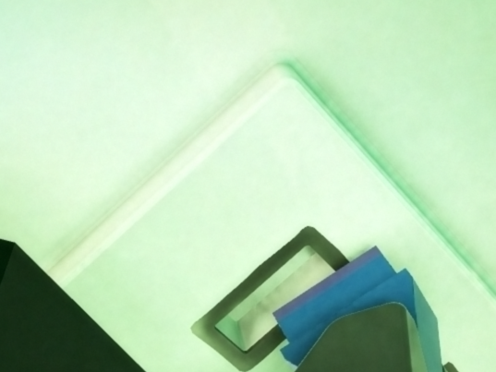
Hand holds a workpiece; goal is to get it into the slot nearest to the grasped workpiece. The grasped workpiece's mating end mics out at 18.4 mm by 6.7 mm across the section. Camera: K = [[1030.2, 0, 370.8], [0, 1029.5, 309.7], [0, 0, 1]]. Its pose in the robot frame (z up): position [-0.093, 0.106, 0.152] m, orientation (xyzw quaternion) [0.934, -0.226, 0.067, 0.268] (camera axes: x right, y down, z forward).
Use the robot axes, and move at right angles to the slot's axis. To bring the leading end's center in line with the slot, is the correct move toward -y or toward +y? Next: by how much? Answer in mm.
+y, 1.3 mm

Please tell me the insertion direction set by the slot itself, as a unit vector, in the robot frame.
[0.00, 0.00, -1.00]

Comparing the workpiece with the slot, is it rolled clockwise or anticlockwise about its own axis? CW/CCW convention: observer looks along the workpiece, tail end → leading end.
Clockwise

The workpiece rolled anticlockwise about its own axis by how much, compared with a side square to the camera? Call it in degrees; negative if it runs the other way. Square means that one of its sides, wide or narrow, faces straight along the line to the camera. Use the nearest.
3

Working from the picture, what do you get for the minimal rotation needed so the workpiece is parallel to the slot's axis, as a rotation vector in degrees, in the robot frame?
[-10, -4, 0]

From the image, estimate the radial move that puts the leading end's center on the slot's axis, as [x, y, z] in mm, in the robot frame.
[-8.4, 1.3, 0.0]

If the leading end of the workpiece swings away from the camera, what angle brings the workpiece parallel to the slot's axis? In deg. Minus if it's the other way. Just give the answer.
9

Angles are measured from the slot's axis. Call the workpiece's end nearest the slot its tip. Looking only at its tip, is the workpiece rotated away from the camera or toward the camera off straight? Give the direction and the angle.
Toward the camera, 9°

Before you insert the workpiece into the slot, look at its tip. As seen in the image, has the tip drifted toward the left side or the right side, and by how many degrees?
The left side, 5 degrees

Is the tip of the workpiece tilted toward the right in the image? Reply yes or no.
no

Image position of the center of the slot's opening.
(276, 300)

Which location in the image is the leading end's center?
(333, 292)

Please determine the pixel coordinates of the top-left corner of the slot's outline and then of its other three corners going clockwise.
(212, 327), (307, 243), (339, 274), (245, 355)

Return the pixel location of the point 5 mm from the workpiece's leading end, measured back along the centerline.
(345, 311)

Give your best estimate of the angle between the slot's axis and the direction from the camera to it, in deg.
29°

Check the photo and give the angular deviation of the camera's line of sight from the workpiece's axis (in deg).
40°

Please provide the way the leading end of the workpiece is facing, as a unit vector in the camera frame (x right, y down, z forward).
[-0.36, -0.56, 0.74]

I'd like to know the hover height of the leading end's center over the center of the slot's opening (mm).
3.6 mm

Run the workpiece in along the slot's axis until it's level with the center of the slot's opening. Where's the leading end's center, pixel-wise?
(328, 282)

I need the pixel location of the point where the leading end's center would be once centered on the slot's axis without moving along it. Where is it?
(280, 311)
